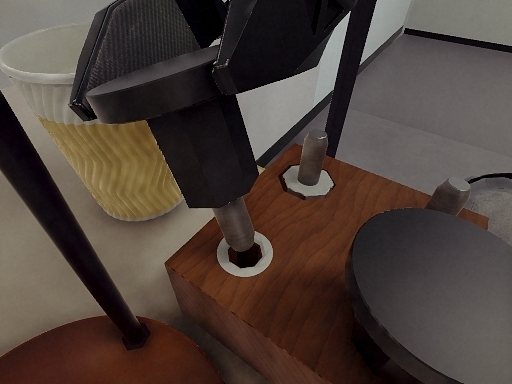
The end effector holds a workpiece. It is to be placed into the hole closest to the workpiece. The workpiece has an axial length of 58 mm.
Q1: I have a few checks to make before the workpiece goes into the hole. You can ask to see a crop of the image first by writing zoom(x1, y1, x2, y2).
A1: zoom(170, 130, 330, 290)
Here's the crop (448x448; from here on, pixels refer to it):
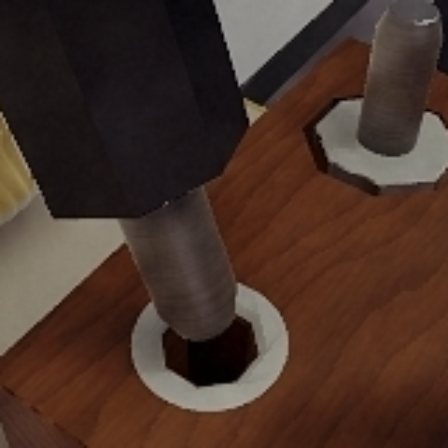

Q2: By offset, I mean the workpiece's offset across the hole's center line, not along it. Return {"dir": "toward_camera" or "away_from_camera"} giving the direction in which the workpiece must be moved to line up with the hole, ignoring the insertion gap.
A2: {"dir": "away_from_camera"}

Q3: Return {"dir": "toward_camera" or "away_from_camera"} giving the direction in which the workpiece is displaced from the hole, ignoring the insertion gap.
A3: {"dir": "toward_camera"}

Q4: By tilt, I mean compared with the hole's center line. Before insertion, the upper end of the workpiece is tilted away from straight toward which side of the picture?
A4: Left

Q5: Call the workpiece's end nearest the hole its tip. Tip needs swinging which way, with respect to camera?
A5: Away from the camera.

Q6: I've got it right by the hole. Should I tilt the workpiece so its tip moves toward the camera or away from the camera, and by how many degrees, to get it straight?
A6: Tip away from the camera, 11°
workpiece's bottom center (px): (205, 319)
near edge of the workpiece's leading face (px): (204, 344)
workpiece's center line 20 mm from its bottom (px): (153, 186)
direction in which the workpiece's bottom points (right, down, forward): [0.26, 0.81, 0.52]
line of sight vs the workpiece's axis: 49 deg
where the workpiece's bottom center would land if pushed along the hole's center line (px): (206, 352)
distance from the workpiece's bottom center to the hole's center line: 1.8 mm
